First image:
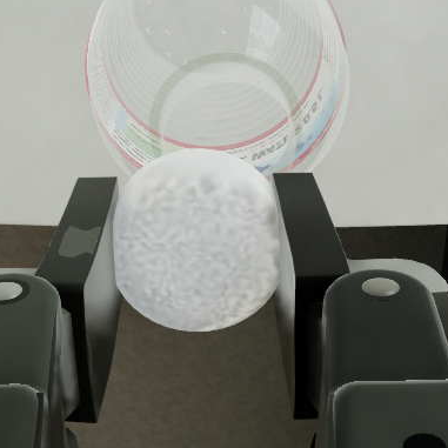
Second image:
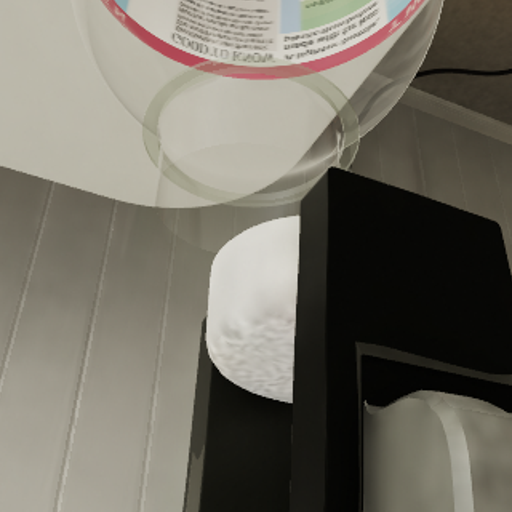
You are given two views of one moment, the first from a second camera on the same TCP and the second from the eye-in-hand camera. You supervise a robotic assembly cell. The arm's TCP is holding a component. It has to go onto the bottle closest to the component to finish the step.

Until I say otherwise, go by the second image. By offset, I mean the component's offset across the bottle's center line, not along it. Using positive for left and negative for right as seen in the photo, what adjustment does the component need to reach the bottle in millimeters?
+9 mm

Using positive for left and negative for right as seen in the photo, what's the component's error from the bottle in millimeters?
-9 mm

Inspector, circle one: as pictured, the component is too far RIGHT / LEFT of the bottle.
Right

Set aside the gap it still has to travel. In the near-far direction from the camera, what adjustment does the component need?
Move it nearer the camera.

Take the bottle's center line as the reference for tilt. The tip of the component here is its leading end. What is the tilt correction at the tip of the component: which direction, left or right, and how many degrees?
Left, 2°

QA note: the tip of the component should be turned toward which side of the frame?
Left

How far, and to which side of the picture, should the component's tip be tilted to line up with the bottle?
2° to the left
